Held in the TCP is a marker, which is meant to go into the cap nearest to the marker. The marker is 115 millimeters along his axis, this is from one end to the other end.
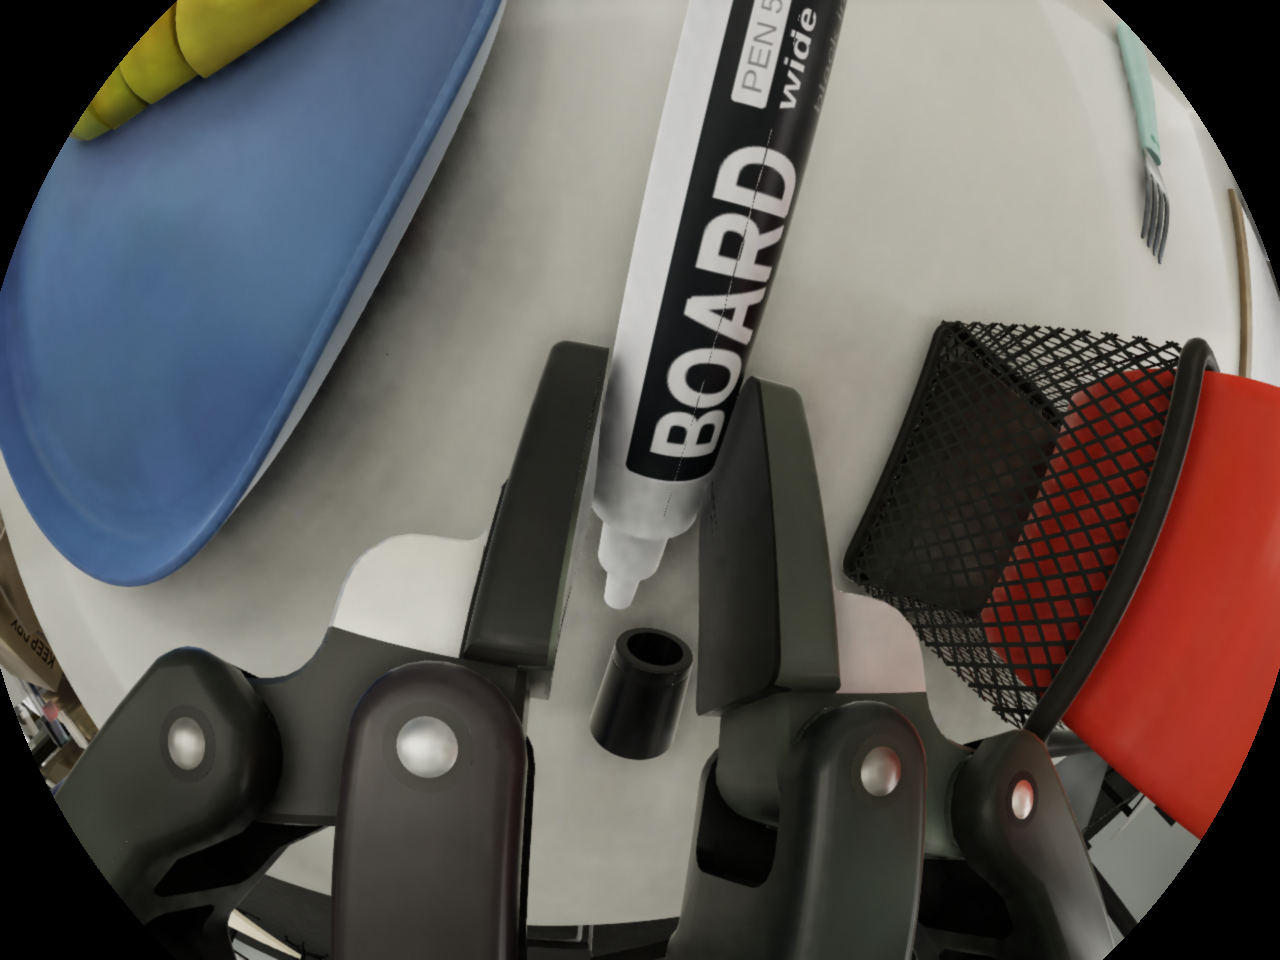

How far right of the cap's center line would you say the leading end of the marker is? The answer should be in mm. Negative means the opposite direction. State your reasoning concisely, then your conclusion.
Leading end at [617, 601], cap at [655, 648]
Gap along the axis ≈ 7.6 mm
Pushed straight in, it lands at [610, 634]
Its miss has a component of 47.3 px left
Scale that way ≈ 5.2 px/mm
Offset = 47.3 / 5.2 = 9.1 mm
So: -9.1

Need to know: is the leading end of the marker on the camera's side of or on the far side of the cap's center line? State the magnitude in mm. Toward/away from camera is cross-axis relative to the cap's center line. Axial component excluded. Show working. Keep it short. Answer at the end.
Leading end at [617, 601], cap at [655, 648]
Gap along the axis ≈ 7.6 mm
Pushed straight in, it lands at [610, 634]
Its miss has a component of 3.2 px away from the camera
Scale that way ≈ 2.8 px/mm
Offset = 3.2 / 2.8 = 1.1 mm
So: Far side, 1.1 mm

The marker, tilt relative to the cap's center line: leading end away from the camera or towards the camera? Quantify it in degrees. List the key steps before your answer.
If it were straight, the marker would be seen about 61° from end-on
It's seen about 39° from end-on
Its back end leans 61 - 39 = 22° towards the camera, so its leading end points away from the camera
So: Away, 22°

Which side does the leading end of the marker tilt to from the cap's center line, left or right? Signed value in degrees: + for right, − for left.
-3

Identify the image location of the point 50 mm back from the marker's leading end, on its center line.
[684, 342]

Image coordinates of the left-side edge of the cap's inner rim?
[627, 641]

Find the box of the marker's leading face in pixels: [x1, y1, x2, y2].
[603, 590, 631, 612]

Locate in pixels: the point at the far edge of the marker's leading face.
[620, 591]

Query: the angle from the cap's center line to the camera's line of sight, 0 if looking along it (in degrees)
57°
